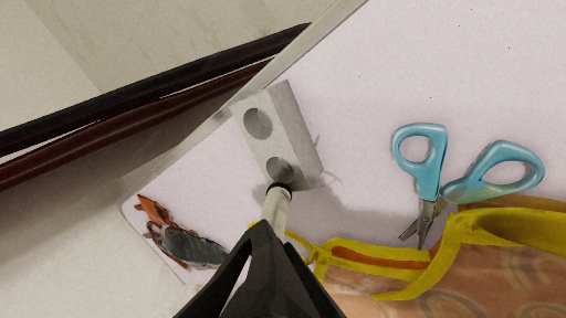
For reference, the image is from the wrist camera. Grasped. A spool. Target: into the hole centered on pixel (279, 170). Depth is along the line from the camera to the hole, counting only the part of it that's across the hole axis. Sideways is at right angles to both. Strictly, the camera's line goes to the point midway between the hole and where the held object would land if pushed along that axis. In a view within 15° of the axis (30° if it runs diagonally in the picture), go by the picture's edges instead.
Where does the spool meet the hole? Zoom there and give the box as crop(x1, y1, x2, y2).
crop(210, 120, 330, 240)
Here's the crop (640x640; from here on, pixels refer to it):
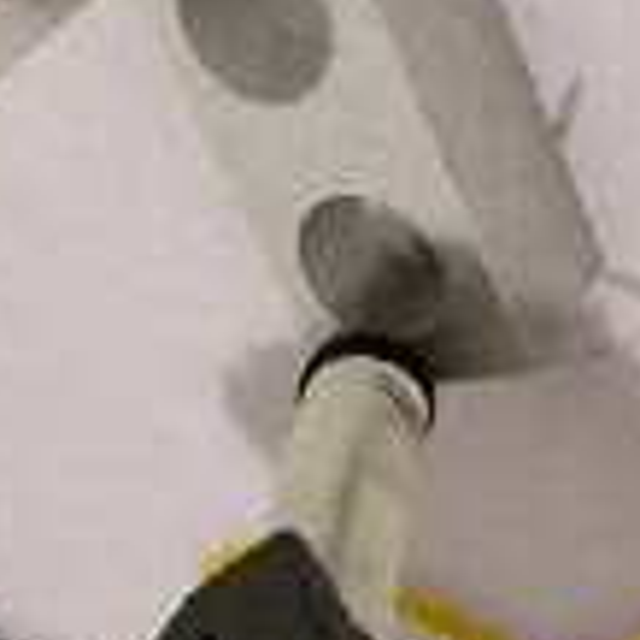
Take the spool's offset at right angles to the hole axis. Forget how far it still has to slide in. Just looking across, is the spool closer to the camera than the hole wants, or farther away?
farther away
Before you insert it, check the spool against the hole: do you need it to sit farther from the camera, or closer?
Closer
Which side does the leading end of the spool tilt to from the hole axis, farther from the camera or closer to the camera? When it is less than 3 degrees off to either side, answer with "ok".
farther
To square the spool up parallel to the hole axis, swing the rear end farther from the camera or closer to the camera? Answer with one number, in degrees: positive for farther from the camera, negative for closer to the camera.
14
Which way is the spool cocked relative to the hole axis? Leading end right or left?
left
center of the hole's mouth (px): x=370, y=270
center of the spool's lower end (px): x=369, y=386
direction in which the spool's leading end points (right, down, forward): [0.12, -0.48, 0.87]
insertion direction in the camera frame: [0.45, -0.49, 0.75]
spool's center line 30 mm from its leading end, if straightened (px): x=252, y=539
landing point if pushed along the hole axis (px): x=387, y=363
